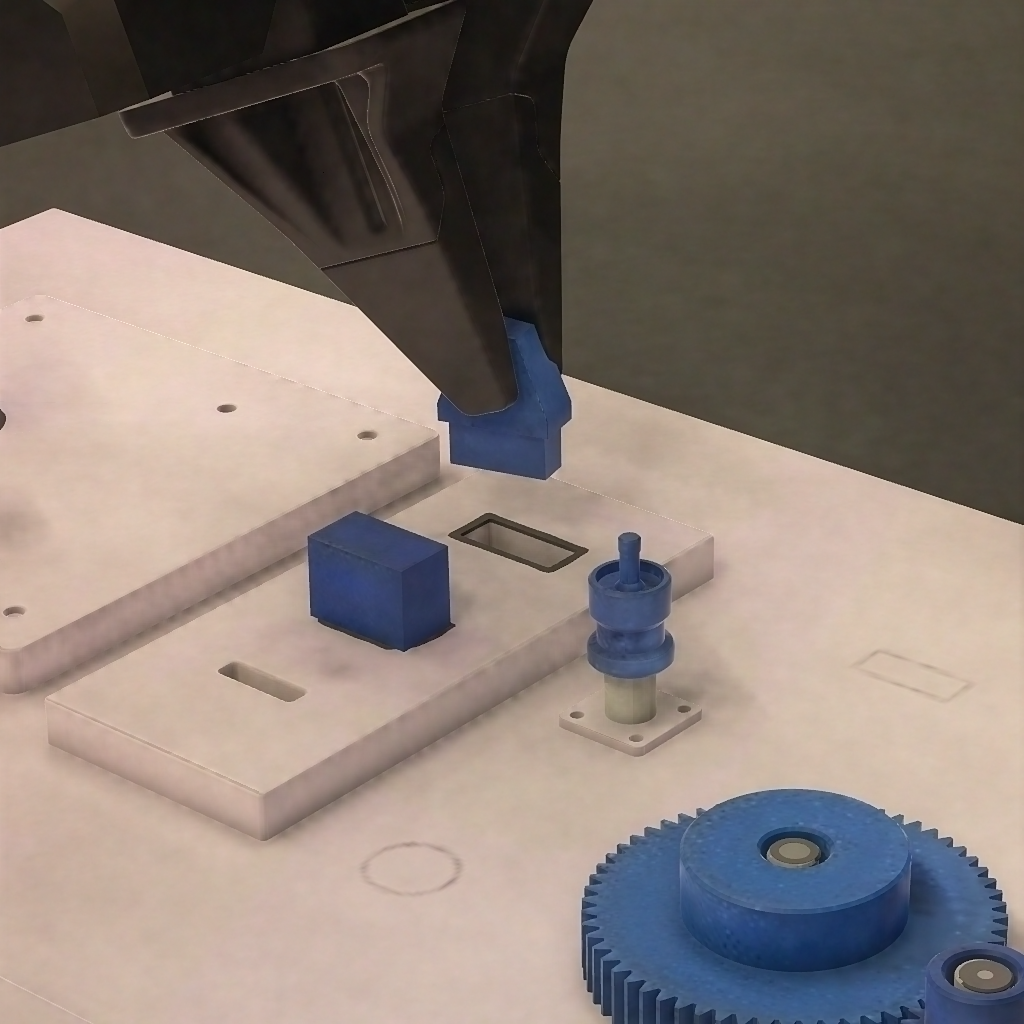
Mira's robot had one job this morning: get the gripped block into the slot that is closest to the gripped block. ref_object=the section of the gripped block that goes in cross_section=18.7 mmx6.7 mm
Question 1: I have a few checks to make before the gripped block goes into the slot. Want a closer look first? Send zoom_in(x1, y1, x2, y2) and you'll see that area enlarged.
zoom_in(350, 390, 610, 650)
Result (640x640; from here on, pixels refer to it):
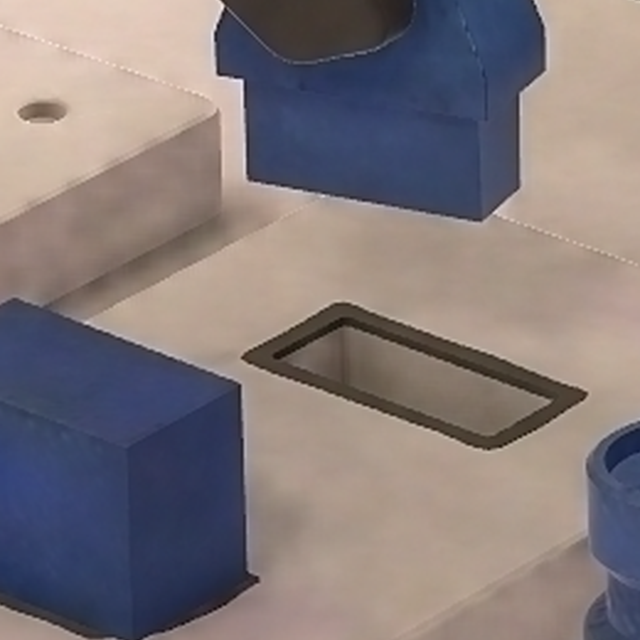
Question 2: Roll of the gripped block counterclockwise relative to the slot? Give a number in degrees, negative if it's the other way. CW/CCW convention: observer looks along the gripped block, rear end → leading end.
15
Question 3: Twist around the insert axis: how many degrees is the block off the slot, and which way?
15°, counterclockwise
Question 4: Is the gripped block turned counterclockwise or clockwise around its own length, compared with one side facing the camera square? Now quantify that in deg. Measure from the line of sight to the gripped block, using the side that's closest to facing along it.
Clockwise, 26°
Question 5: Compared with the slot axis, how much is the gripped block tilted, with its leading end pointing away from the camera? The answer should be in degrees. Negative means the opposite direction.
-1
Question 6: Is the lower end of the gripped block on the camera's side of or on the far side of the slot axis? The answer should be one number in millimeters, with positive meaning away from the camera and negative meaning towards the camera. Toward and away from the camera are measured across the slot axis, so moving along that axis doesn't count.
2
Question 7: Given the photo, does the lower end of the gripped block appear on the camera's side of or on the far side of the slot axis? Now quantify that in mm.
Far side, 2 mm
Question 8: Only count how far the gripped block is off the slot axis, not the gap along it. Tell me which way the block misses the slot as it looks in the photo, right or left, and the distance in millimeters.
Left, 2 millimeters
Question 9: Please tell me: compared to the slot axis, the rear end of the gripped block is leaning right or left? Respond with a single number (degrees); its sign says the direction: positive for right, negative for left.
0
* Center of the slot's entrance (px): (415, 375)
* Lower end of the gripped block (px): (383, 184)
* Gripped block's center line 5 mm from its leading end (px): (381, 120)
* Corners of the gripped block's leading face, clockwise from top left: (245, 180), (286, 145), (521, 187), (482, 224)
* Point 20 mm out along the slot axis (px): (411, 123)
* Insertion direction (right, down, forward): [0.02, 0.90, 0.44]
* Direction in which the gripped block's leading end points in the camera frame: [0.02, 0.90, 0.43]
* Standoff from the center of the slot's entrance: 14 mm
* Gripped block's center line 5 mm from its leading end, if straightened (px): (382, 120)
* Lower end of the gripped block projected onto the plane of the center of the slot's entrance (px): (386, 364)
